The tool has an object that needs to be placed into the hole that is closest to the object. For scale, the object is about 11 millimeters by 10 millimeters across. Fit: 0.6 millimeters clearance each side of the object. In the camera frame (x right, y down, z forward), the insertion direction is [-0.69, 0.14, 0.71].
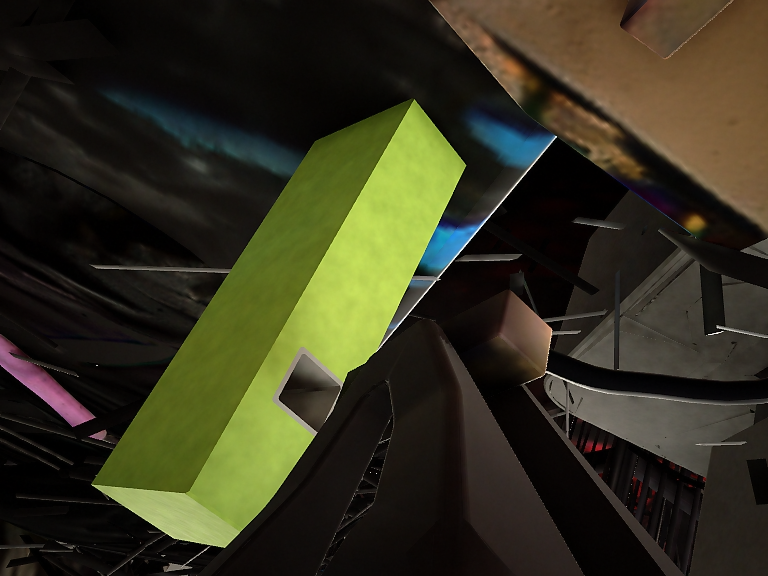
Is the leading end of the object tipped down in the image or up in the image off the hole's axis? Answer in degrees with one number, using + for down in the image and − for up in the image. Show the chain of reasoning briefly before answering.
Leading end at [360, 408]
30 mm back along its center line: [478, 353]
If it were straight, that would be at [487, 402]
The difference has a component of 49.6 px up in the image
At about 6.3 px/mm, that's 49.6 / 6.3 = 7.9 mm
Its rear end leans asin(7.9 / 30) = 15° that way, so its leading end points down in the image
So: 15
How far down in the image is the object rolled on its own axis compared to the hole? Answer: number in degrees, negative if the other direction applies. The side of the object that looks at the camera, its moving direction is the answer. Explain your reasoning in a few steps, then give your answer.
Across its leading end, its midline runs from [338, 391] to [381, 424]
Matched to the hole, that would run from [338, 392] to [381, 423]
So it's rolled about 2° up in the image
So: -2
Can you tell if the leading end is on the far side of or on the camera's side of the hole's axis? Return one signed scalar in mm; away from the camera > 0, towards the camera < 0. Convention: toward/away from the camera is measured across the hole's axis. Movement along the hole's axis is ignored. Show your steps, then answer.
Leading end at [360, 408], hole at [310, 392]
Gap along the axis ≈ 13.9 mm
Pushed straight in, it lands at [313, 410]
Its miss has a component of 1.6 px away from the camera
Scale that way ≈ 3.93 px/mm
Offset = 1.6 / 3.93 = 0.4 mm
So: 0.4
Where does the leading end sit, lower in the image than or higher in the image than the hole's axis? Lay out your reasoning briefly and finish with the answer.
Leading end at [360, 408], hole at [310, 392]
Gap along the axis ≈ 13.9 mm
Pushed straight in, it lands at [313, 410]
Its miss has a component of 17.7 px down in the image
Scale that way ≈ 5.06 px/mm
Offset = 17.7 / 5.06 = 3.5 mm
So: Lower
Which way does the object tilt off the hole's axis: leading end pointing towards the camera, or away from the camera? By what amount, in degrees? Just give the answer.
0 deg
